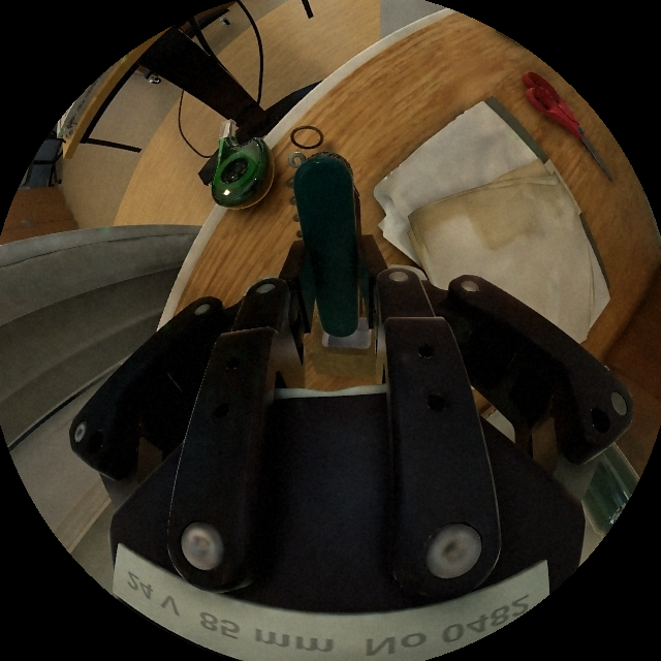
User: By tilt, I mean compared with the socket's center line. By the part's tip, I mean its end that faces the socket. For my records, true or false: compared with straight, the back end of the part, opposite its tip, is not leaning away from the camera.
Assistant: False

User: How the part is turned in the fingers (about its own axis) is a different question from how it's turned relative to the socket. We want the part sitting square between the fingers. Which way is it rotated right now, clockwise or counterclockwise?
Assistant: Right now it's rotated clockwise, by 6°.

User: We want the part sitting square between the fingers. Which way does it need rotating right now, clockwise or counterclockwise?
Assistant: It needs rotating counterclockwise, by 6°.

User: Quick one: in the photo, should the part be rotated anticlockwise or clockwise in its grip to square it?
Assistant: It should be rotated anticlockwise in its grip.

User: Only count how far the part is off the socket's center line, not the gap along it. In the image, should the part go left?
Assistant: No

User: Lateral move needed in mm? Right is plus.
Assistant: 3.0 mm
